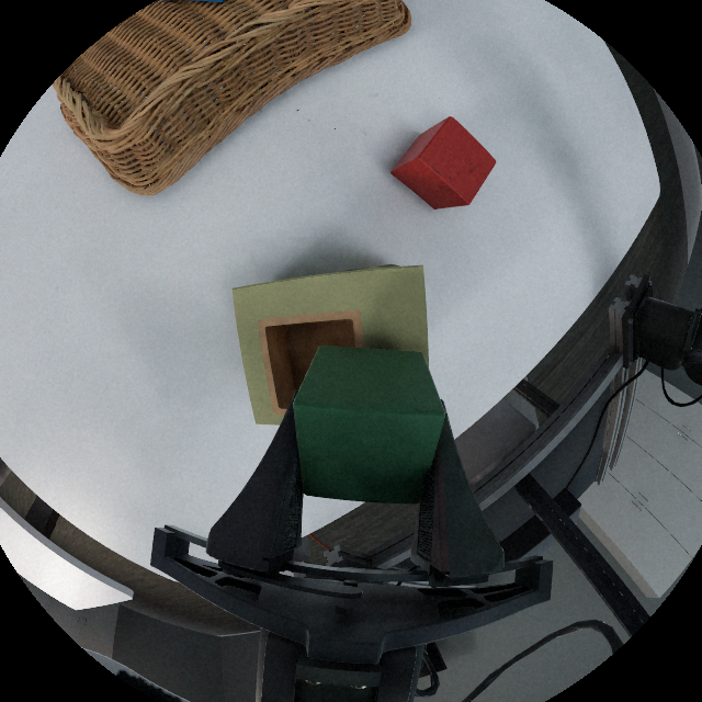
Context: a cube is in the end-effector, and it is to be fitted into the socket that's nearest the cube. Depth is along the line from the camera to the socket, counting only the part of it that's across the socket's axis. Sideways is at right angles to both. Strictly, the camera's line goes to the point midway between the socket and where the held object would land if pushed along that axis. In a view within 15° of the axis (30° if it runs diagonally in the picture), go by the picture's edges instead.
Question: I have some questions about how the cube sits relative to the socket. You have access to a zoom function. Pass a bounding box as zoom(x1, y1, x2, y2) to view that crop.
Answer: zoom(200, 190, 530, 520)
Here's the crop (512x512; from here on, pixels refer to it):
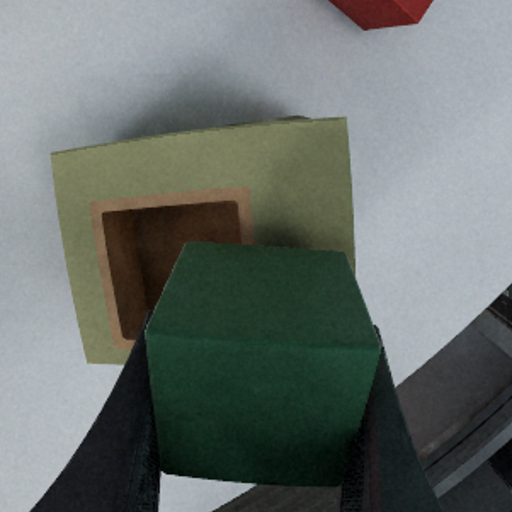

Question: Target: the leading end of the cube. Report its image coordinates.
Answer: [261, 314]

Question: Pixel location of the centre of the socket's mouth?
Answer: [174, 275]

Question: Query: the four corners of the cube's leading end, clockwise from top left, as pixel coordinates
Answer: [185, 239], [347, 250], [325, 376], [188, 366]

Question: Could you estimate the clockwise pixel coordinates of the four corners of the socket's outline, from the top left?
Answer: [101, 212], [238, 199], [250, 339], [122, 339]

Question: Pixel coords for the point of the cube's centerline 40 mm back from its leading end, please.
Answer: [255, 397]

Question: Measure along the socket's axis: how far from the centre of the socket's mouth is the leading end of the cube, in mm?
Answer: 11.0 mm

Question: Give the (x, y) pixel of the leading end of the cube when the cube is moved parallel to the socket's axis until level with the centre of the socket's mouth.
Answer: [264, 302]

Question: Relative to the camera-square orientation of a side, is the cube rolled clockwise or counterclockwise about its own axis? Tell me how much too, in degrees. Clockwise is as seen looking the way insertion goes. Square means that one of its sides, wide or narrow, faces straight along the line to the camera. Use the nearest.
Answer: 0°

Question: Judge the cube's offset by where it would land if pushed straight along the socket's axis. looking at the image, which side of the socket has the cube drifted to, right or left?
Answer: right

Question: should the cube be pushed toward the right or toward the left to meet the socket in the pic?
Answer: toward the left

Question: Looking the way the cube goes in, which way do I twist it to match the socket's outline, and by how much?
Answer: Counterclockwise, 9°

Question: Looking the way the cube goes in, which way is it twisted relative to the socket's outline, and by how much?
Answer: Clockwise, 9°

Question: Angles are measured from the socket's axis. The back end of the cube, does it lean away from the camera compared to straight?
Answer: Yes

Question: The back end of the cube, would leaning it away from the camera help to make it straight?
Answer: No

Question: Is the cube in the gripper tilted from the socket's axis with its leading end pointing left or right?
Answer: Left

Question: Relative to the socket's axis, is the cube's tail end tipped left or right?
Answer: Right
